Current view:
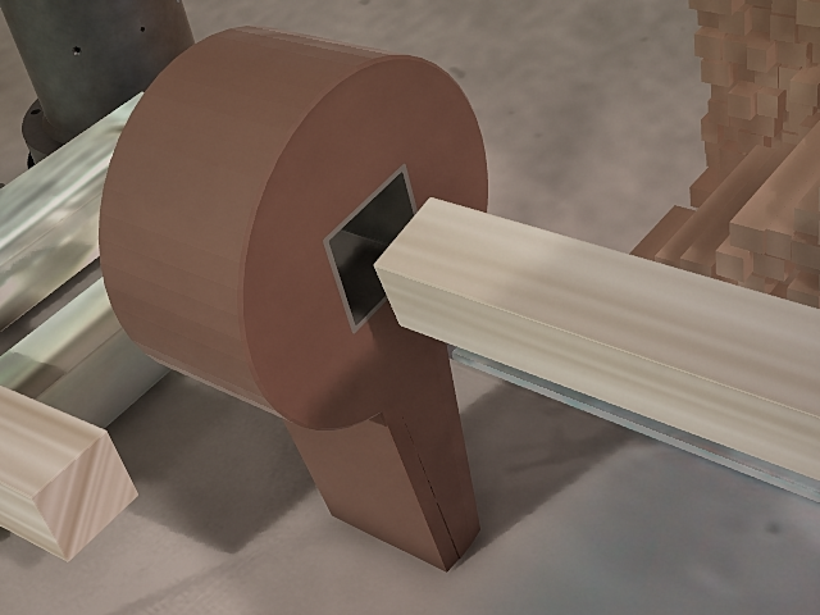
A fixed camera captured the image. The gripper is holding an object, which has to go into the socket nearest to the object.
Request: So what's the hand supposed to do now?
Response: Twist the object 7.3° clockwise, as seen from its rear end. Then guide it straight in.

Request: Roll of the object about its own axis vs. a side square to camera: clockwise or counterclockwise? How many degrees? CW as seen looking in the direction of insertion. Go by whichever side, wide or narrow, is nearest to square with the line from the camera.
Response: 34.0° clockwise
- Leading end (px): [414, 261]
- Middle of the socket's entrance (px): [379, 249]
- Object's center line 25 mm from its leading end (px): [529, 299]
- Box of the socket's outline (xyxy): [328, 171, 424, 326]
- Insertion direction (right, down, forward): [-0.78, -0.27, 0.56]
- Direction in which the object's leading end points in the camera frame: [-0.78, -0.28, 0.56]
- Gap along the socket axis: 8.3 mm
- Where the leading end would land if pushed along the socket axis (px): [379, 250]
